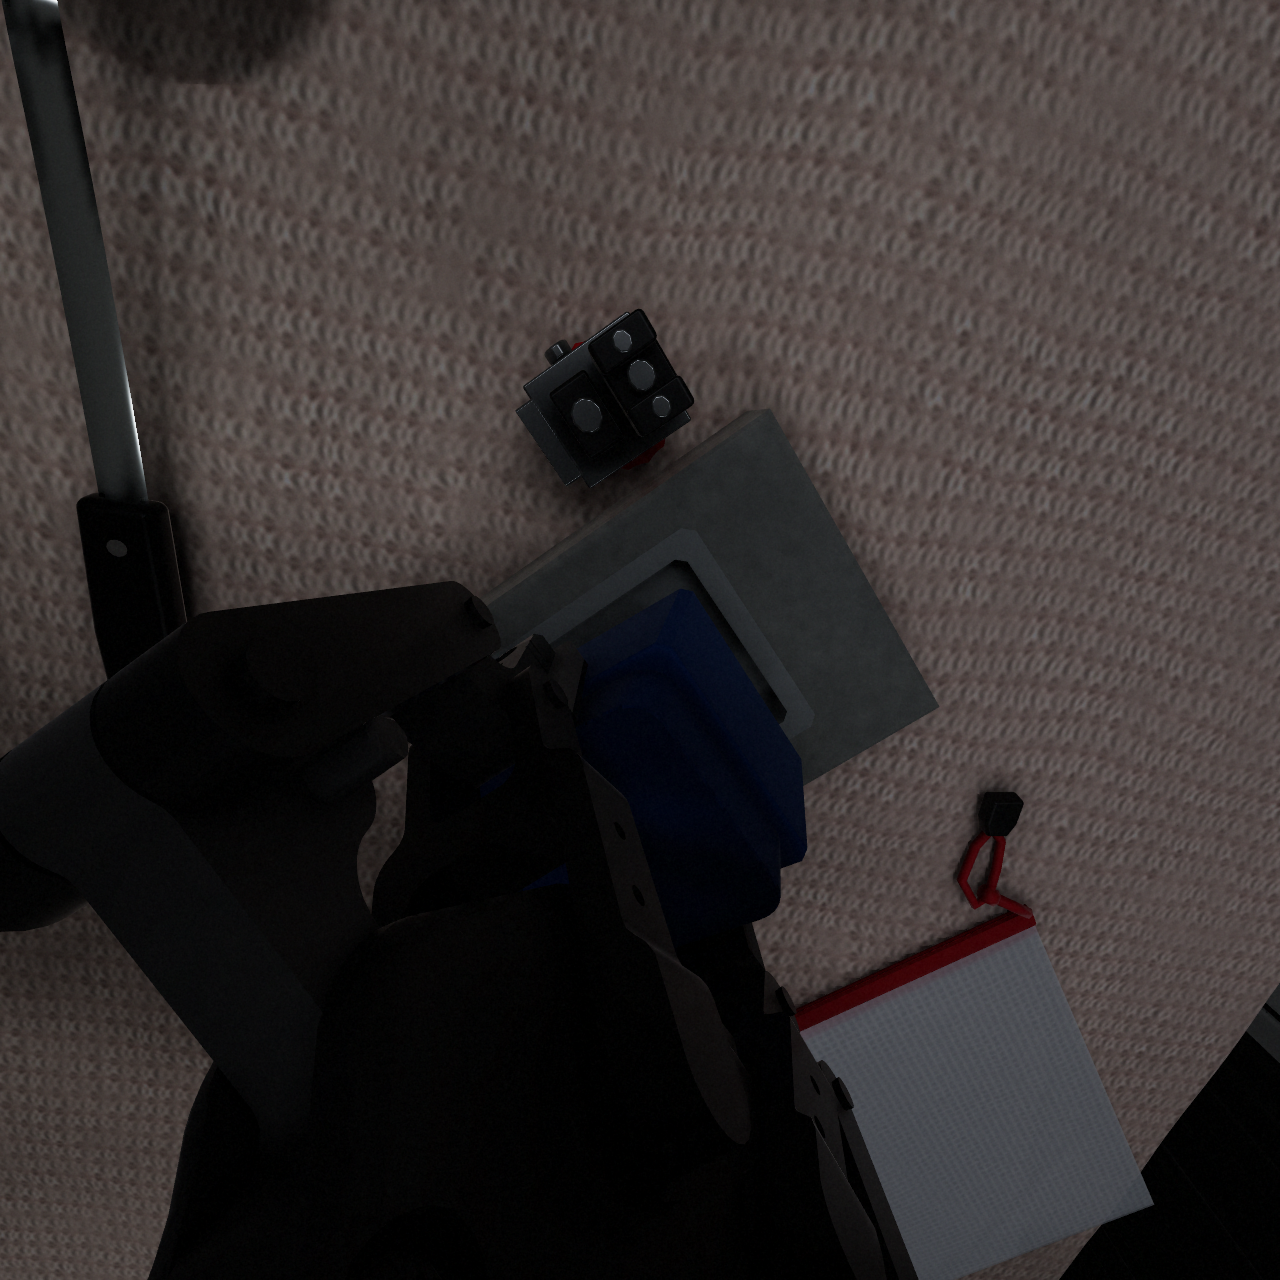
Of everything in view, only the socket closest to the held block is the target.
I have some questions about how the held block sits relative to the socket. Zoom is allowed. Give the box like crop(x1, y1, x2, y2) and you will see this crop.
crop(400, 530, 850, 980)
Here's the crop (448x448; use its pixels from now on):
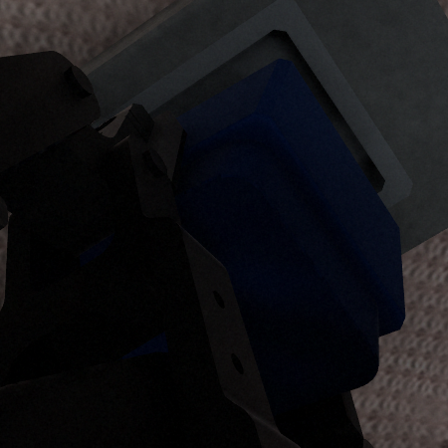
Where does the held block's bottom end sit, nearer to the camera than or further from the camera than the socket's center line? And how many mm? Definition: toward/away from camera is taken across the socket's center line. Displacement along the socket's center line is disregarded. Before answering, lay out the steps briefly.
Leading end at (251, 193), socket at (248, 165)
Gap along the axis ≈ 16.4 mm
Pushed straight in, it lands at (248, 169)
Its miss has a component of 3.3 px further from the camera
Scale that way ≈ 3.02 px/mm
Offset = 3.3 / 3.02 = 1.1 mm
Answer: 1.1 mm further
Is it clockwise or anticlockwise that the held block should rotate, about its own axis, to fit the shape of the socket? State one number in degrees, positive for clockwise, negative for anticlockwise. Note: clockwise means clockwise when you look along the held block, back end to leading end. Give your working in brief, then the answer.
Across its leading end, its midline runs from (191, 108) to (307, 273)
Matched to the socket, that would run from (191, 108) to (308, 273)
So it's rolled about 0°
Answer: 0
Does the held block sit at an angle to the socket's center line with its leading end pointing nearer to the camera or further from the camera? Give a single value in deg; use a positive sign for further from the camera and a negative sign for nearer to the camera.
-2
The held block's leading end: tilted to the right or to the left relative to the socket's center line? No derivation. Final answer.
right
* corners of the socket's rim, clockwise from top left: (102, 144), (281, 24), (389, 186), (220, 288)
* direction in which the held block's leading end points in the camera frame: [0.20, -0.38, 0.91]
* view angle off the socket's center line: 24 degrees
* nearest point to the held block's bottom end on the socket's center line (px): (251, 190)
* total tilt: 14 degrees
